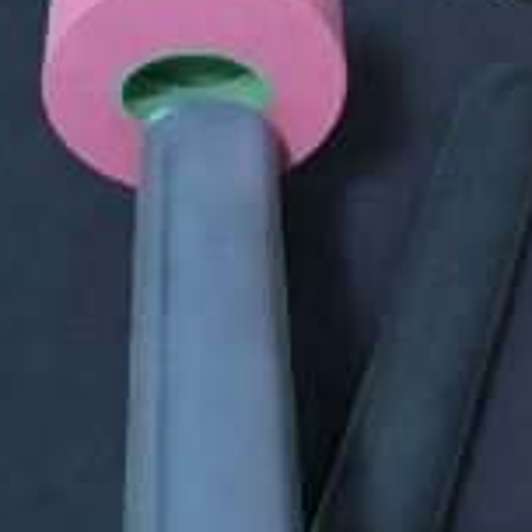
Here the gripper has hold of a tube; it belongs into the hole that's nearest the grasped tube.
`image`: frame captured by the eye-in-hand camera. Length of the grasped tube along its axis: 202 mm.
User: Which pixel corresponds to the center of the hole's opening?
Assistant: [192, 95]
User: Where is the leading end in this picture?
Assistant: [206, 138]
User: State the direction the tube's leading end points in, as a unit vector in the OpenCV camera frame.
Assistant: [0.07, -0.72, 0.69]
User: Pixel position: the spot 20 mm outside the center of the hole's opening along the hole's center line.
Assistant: [192, 154]
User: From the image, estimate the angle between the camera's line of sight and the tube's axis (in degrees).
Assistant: 37°
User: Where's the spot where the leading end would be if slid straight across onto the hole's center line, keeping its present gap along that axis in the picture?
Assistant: [192, 108]
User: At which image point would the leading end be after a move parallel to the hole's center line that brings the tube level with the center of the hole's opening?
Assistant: [206, 125]
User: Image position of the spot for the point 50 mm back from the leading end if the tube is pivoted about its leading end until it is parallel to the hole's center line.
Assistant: [206, 298]
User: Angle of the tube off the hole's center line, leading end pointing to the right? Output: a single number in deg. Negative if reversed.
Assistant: -1
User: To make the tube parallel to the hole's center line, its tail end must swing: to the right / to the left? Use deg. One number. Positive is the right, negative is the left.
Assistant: -1
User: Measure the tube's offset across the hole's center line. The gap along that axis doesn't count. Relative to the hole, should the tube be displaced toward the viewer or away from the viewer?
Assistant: Toward the viewer
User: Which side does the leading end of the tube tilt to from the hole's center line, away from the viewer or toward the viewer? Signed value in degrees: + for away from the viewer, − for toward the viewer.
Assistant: 9
